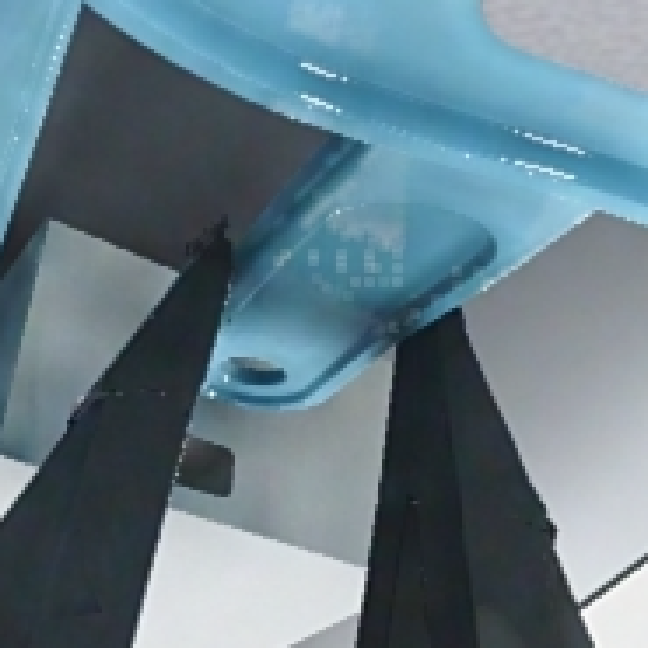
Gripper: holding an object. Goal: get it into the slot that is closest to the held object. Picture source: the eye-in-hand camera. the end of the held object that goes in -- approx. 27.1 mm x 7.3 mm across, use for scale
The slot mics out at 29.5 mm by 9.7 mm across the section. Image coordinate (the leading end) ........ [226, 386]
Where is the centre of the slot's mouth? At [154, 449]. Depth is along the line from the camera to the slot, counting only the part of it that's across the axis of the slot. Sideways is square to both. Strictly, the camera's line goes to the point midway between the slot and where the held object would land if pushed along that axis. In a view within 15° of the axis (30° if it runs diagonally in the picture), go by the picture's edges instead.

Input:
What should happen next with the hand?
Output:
Tilt the object's rear end 18.2° away from the viewer, pivoting on its leading end. Move the object 18 mm toward the viewer. Then guide it straight in.
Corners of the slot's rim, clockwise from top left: [73, 393], [235, 449], [232, 503], [63, 449]
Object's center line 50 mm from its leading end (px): [348, 277]
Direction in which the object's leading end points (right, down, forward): [-0.35, 0.37, 0.86]
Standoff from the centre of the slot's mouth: 2 mm
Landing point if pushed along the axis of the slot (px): [219, 392]
